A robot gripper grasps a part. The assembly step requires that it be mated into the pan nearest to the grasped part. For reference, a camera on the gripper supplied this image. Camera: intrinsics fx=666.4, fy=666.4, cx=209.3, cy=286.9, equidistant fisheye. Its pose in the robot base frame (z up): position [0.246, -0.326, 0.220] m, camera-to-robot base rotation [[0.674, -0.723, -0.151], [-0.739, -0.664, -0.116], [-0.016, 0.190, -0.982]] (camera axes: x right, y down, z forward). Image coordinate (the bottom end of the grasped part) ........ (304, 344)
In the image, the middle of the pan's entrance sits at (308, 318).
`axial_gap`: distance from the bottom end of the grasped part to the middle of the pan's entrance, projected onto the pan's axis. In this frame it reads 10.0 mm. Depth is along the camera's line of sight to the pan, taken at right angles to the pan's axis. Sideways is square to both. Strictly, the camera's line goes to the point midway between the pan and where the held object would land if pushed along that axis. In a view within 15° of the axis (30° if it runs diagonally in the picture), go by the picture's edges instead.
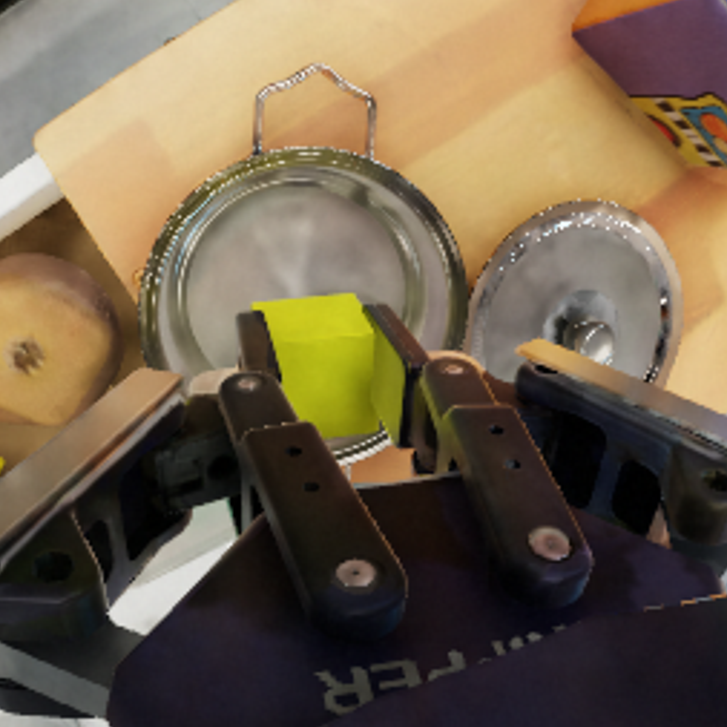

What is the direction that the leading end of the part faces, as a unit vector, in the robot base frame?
[0.09, 0.16, -0.98]

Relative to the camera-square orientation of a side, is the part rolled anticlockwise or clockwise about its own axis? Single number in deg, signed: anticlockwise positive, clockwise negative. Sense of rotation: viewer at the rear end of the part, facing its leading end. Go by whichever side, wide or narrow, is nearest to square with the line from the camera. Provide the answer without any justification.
-17

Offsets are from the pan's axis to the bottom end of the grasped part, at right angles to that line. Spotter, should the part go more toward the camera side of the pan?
Yes

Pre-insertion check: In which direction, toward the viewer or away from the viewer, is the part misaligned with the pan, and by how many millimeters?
Away from the viewer, 3.5 mm

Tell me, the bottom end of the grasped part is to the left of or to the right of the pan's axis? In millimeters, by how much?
4.2 mm left

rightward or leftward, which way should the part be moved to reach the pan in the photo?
rightward

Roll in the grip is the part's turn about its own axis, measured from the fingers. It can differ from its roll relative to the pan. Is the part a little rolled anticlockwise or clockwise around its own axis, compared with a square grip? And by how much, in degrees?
2° anticlockwise

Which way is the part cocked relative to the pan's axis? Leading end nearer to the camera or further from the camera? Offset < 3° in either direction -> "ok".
nearer

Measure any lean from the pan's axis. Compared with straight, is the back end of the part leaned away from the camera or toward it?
Away from the camera

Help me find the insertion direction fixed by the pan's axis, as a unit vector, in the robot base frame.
[0.00, 0.00, -1.00]

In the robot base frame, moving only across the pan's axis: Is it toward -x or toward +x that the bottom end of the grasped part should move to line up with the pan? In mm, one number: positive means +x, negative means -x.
5.2

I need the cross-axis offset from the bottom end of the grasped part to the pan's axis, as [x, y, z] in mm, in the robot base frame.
[5.2, 1.8, 0.0]
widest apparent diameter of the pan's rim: 323 px
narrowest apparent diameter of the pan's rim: 309 px
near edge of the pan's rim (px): (234, 169)
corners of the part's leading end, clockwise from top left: (250, 301), (355, 291), (354, 383), (256, 394)
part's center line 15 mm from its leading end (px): (314, 369)
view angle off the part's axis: 28°
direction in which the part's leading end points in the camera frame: [-0.04, -0.36, 0.93]
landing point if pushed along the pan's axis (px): (300, 335)
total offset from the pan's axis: 5.5 mm
